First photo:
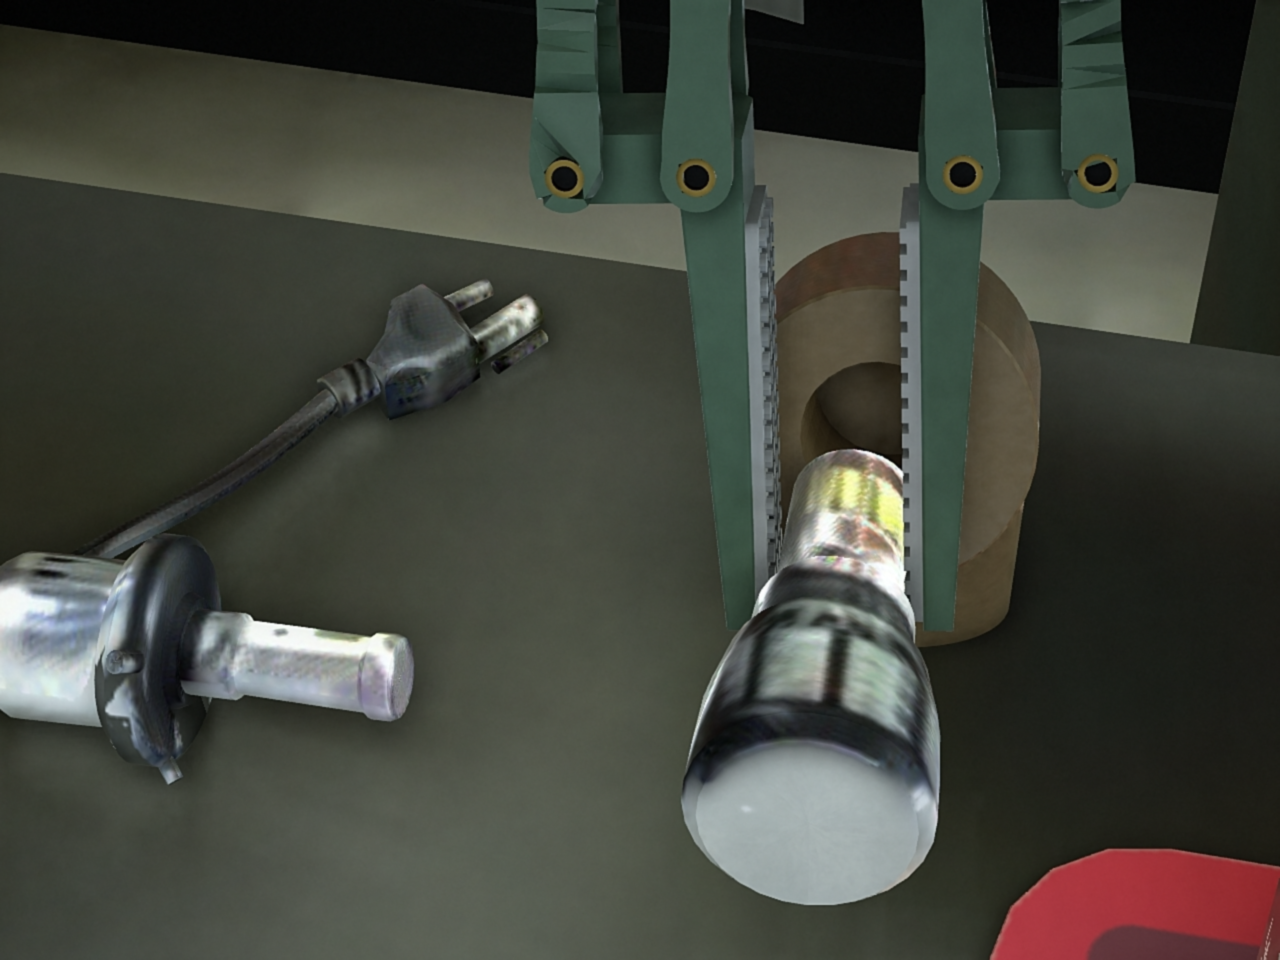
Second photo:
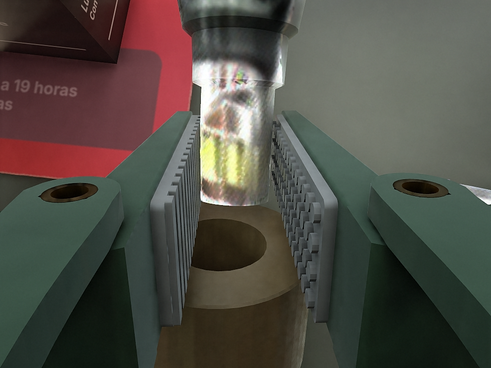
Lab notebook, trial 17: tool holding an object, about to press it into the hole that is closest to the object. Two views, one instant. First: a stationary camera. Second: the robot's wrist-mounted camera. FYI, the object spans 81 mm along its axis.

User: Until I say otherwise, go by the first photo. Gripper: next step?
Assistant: Swing the object's tail end 16.6 deg towards the camera, pivoting on its leading end. Shift the object 2.3 mm right and 8.1 mm towards the camera. Then push it straight in.
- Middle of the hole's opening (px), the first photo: [879, 439]
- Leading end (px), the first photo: [853, 500]
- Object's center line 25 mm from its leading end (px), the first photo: [839, 591]
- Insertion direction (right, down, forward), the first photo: [0.13, -0.32, 0.94]
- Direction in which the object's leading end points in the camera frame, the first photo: [0.14, -0.58, 0.80]
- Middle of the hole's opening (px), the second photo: [219, 242]
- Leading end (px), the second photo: [233, 199]
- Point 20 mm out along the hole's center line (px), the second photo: [219, 176]
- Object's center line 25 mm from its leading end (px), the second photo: [236, 111]
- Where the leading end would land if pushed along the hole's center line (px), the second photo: [232, 228]
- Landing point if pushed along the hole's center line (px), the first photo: [857, 481]
